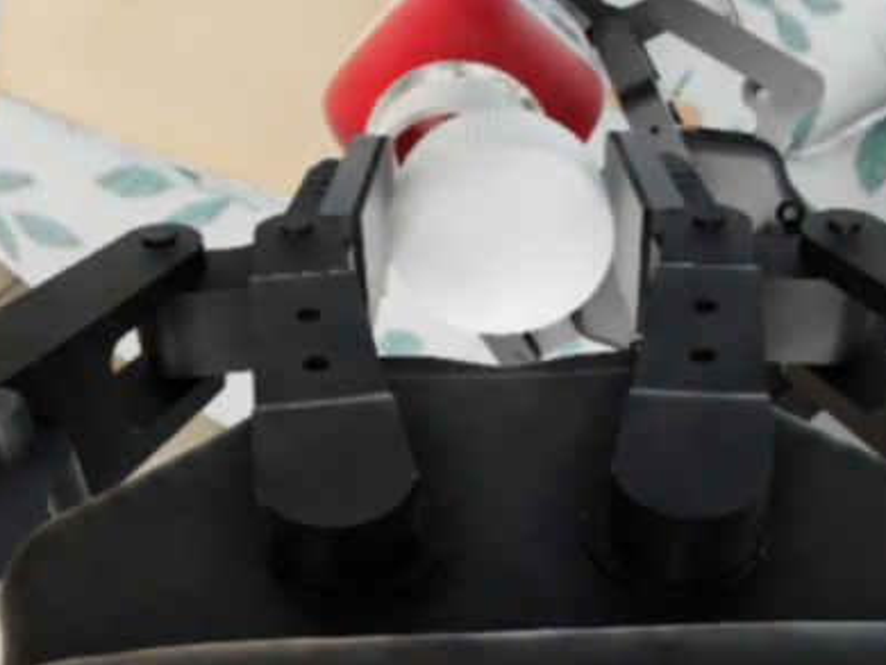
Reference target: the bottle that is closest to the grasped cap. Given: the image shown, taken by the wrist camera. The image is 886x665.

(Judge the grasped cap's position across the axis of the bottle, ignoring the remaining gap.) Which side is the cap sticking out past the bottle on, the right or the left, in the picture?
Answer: right
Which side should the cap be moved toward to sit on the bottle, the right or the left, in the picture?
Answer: left
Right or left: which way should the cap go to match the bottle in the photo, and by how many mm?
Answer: Left, 9.0 mm
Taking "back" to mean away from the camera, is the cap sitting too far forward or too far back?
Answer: too far back
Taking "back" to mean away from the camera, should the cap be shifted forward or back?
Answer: forward
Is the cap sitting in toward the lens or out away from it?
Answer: out
